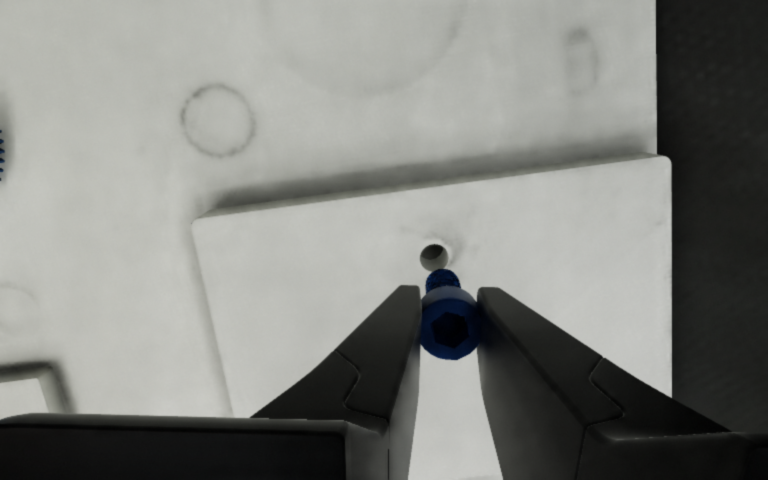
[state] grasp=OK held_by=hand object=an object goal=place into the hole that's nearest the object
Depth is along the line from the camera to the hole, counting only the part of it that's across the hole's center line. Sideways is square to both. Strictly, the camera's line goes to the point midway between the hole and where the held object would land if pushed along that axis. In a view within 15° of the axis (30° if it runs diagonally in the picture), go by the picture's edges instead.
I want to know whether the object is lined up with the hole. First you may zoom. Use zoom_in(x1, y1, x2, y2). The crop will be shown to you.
zoom_in(310, 180, 530, 400)
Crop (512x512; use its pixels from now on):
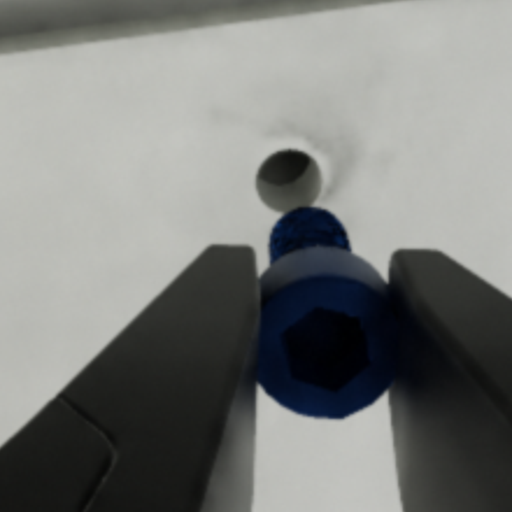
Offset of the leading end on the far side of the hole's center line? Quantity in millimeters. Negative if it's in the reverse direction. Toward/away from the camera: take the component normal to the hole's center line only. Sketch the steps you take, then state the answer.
Leading end at (308, 243), hole at (289, 181)
Gap along the axis ≈ 43.2 mm
Pushed straight in, it lands at (271, 139)
Its miss has a component of 45.7 px closer to the camera
Scale that way ≈ 7.05 px/mm
Offset = 45.7 / 7.05 = 6.5 mm
Answer: -6.5
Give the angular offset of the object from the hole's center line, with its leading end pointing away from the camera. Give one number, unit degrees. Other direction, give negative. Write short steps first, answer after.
Leading end at (308, 243)
20 mm back along its center line: (320, 313)
If it were straight, that would be at (334, 317)
The difference has a component of 8.2 px closer to the camera
At about 10.63 px/mm, that's 8.2 / 10.63 = 0.8 mm
Its tail end leans asin(0.8 / 20) = 2° that way, so its leading end points farther from the camera
Answer: +2
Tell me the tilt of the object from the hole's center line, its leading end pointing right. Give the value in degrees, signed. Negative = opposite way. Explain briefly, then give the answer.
Leading end at (308, 243)
20 mm back along its center line: (320, 313)
If it were straight, that would be at (334, 317)
The difference has a component of 12.1 px left
At about 11.44 px/mm, that's 12.1 / 11.44 = 1.1 mm
Its tail end leans asin(1.1 / 20) = 3° that way, so its leading end points right
Answer: +3
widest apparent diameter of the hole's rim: 65 px
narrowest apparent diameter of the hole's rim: 63 px
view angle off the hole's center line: 17 degrees
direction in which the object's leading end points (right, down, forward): [0.05, -0.23, 0.97]
